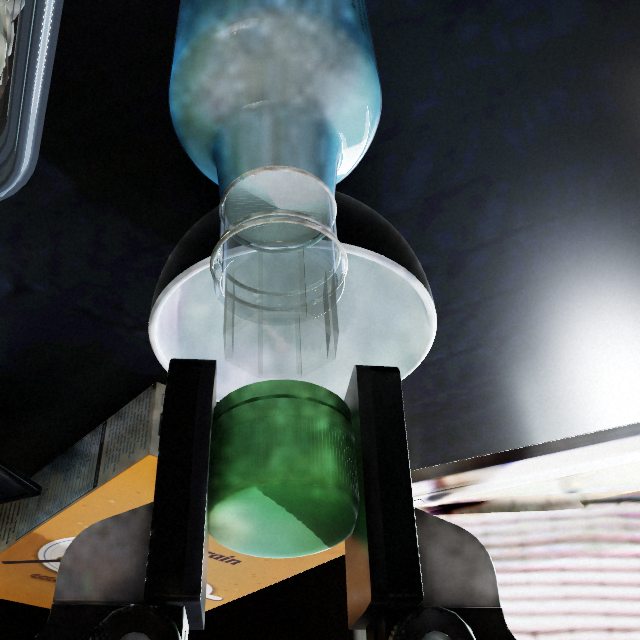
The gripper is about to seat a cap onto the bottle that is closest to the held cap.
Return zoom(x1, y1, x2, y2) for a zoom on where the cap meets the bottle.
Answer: zoom(110, 230, 470, 590)
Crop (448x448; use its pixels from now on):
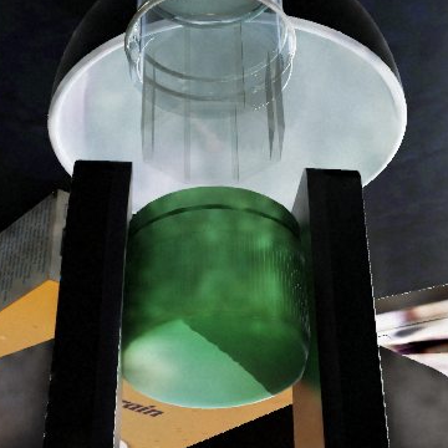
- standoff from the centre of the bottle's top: 9.9 mm
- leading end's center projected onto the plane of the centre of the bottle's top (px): (211, 183)
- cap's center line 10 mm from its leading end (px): (213, 305)
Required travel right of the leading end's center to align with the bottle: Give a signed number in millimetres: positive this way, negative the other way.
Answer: 0.3
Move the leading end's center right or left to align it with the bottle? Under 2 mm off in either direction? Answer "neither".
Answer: neither
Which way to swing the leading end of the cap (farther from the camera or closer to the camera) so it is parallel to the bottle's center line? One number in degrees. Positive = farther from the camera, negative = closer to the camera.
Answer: -8
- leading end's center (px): (212, 243)
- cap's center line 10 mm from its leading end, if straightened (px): (214, 310)
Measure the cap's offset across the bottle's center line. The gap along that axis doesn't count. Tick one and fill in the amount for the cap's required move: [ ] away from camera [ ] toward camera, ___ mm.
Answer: Toward camera, 9.4 mm
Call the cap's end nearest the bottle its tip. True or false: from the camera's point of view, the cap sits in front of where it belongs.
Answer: False
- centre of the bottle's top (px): (212, 145)
